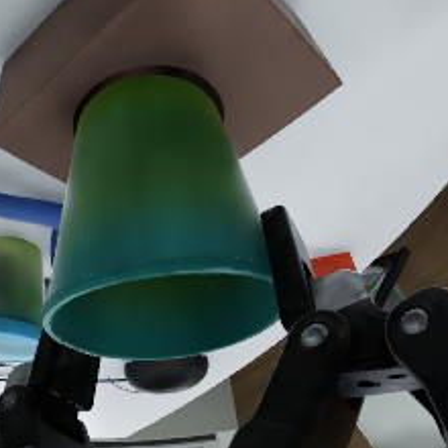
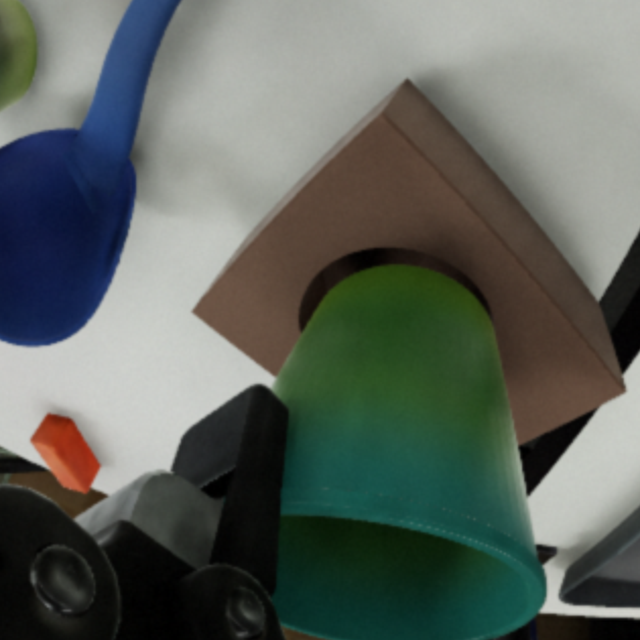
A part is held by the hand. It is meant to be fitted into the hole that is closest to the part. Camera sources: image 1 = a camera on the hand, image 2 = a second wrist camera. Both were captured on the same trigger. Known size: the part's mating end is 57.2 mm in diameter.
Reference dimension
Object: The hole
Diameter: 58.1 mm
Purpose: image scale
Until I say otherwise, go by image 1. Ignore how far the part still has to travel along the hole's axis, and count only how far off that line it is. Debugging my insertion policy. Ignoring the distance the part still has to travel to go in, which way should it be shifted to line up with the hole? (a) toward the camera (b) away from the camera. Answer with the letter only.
b
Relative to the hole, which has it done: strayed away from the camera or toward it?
toward
